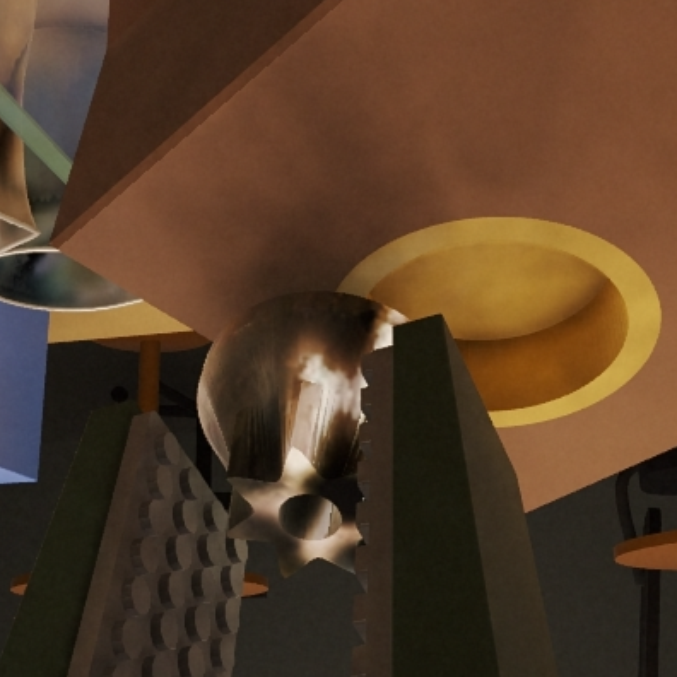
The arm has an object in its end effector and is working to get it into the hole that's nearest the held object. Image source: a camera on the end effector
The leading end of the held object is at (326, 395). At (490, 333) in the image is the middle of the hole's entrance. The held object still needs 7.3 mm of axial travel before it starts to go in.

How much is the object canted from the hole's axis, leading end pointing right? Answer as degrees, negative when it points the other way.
2
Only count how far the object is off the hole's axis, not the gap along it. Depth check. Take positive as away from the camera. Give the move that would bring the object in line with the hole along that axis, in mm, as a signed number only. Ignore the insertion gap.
-1.6
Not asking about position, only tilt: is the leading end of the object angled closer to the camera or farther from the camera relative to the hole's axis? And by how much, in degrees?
Farther, 15°
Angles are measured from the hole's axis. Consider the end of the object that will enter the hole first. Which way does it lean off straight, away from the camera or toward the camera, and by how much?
Away from the camera, 15°
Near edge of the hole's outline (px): (497, 240)
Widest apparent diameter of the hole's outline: 273 px
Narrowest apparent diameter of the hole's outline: 170 px
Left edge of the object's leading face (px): (203, 392)
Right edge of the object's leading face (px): (453, 398)
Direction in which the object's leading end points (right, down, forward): [0.11, -0.52, 0.85]
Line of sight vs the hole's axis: 51°
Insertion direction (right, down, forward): [0.06, -0.72, 0.69]
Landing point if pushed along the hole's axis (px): (329, 342)
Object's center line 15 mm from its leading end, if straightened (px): (319, 520)
